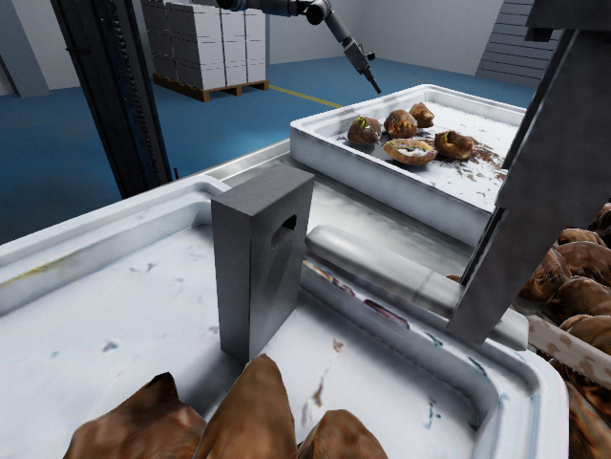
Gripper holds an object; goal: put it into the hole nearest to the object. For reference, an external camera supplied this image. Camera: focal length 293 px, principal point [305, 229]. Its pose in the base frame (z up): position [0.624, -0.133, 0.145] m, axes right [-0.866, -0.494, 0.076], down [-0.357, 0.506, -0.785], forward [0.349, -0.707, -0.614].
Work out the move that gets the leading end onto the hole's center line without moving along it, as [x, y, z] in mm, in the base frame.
[0.0, 7.8, 0.9]
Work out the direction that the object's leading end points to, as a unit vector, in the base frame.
[1.00, -0.07, 0.01]
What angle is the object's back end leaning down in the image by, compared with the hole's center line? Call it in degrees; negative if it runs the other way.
+3
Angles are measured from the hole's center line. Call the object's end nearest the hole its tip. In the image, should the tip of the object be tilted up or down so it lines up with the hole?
down
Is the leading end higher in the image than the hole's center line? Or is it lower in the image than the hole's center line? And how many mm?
4.6 mm higher
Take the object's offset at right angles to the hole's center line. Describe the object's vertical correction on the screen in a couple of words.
Move it down
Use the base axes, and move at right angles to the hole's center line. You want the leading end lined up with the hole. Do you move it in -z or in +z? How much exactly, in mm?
0.9 mm +z
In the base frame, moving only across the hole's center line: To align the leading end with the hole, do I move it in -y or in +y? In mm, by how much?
7.8 mm +y
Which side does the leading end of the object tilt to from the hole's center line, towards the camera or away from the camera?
Away
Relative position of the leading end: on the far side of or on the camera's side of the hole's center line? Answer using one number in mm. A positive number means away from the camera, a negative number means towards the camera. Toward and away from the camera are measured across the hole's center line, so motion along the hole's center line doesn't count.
+6.4
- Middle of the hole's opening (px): [284, 231]
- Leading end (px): [310, 232]
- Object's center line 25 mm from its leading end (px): [354, 254]
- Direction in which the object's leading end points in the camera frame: [-0.83, -0.40, 0.39]
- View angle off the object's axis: 68°
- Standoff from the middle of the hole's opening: 10.6 mm
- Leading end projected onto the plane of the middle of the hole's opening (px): [292, 225]
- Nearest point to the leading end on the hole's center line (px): [302, 239]
